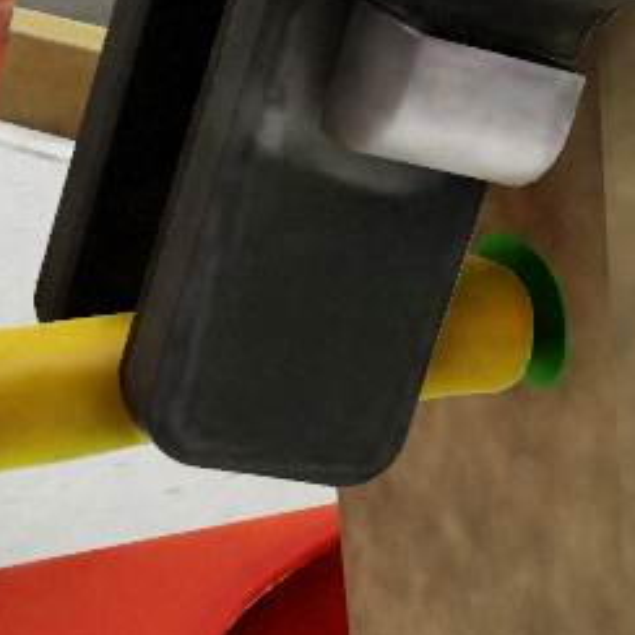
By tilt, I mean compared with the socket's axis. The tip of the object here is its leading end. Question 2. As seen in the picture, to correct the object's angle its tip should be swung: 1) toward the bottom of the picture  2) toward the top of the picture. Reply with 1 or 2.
2
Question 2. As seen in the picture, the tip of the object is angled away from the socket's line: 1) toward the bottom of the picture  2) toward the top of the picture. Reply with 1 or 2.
1
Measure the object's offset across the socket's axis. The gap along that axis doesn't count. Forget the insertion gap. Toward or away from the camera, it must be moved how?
Away from the camera
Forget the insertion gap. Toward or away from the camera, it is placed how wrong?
Too much toward the camera
